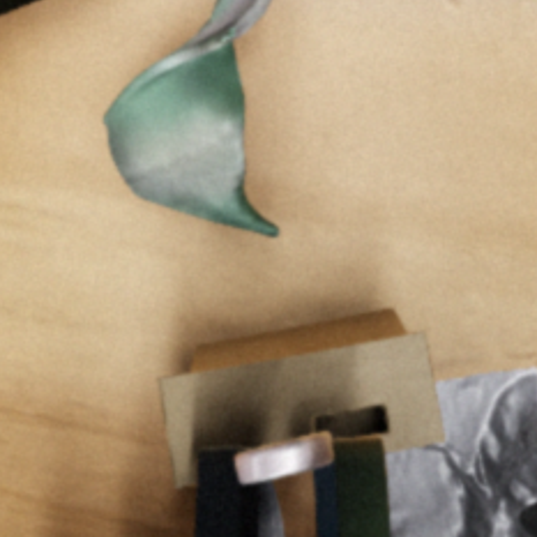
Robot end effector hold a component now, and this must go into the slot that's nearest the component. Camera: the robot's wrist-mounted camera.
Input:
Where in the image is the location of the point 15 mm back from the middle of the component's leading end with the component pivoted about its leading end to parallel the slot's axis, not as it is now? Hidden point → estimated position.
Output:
(286, 456)
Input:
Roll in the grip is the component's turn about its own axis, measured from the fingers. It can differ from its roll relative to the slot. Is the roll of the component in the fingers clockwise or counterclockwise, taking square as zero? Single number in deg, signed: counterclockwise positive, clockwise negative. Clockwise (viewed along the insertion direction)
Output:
10
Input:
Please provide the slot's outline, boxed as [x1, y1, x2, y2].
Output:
[309, 403, 391, 447]
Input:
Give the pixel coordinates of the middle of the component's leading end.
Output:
(295, 451)
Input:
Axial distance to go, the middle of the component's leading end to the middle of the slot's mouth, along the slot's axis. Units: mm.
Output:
Hard to tell when looking along the axis: roughly 6 to 21 mm. A look from the side would help.
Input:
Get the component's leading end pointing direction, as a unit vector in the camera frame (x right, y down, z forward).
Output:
[0.09, 0.22, 0.97]
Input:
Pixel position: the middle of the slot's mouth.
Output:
(350, 425)
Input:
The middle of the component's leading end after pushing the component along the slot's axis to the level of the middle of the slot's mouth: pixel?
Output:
(302, 447)
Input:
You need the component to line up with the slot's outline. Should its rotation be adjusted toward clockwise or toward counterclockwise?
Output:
It should be adjusted toward clockwise.
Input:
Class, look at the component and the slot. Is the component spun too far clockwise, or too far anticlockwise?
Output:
anticlockwise
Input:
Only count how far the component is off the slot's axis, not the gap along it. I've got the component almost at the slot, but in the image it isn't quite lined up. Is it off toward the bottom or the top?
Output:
bottom
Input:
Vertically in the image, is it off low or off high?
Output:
Low
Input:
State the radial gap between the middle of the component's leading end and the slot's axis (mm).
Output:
7.4
